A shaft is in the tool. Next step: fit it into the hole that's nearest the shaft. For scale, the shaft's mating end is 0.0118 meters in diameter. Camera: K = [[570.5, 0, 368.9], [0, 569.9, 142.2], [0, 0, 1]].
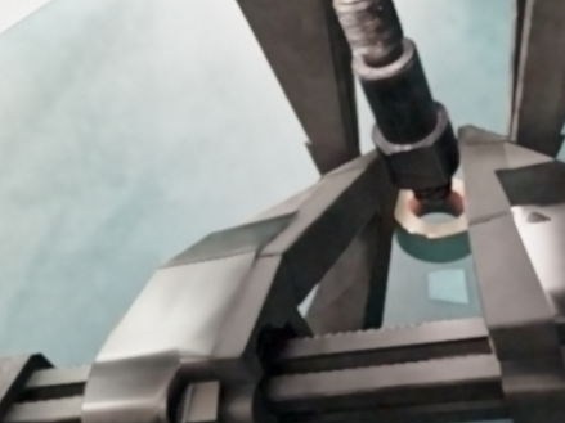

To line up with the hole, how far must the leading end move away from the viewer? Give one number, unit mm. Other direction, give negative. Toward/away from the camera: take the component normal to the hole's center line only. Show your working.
Leading end at (433, 190), hole at (437, 204)
Gap along the axis ≈ 2.3 mm
Pushed straight in, it lands at (433, 196)
Its miss has a component of 8.2 px away from the viewer
Scale that way ≈ 2.34 px/mm
Offset = 8.2 / 2.34 = 3.5 mm
=> -3.5

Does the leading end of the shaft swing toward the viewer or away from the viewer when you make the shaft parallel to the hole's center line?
toward

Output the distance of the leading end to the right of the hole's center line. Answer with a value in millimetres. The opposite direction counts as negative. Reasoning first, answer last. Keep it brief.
Leading end at (433, 190), hole at (437, 204)
Gap along the axis ≈ 2.3 mm
Pushed straight in, it lands at (433, 196)
Its miss has a component of 3.7 px to the left
Scale that way ≈ 3.63 px/mm
Offset = 3.7 / 3.63 = 1.0 mm
=> -1.0

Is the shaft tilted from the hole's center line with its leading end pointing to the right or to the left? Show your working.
Leading end at (433, 190)
50 mm back along its center line: (381, 49)
If it were straight, that would be at (427, 20)
The difference has a component of 46.2 px to the left
At about 4.48 px/mm, that's 46.2 / 4.48 = 10.3 mm
Its rear end leans asin(10.3 / 50) = 12° that way, so its leading end points to the right
=> right

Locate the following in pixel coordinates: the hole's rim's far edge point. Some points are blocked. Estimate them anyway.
(436, 186)

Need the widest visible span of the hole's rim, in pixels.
56 px

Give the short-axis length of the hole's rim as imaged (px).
37 px

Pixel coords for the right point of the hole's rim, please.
(465, 204)

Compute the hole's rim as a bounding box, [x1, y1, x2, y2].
[409, 186, 465, 223]

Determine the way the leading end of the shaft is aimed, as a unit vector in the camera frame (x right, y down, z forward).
[0.30, 0.67, 0.68]

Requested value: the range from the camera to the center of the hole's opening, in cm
15.9 cm

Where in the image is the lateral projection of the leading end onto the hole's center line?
(437, 198)
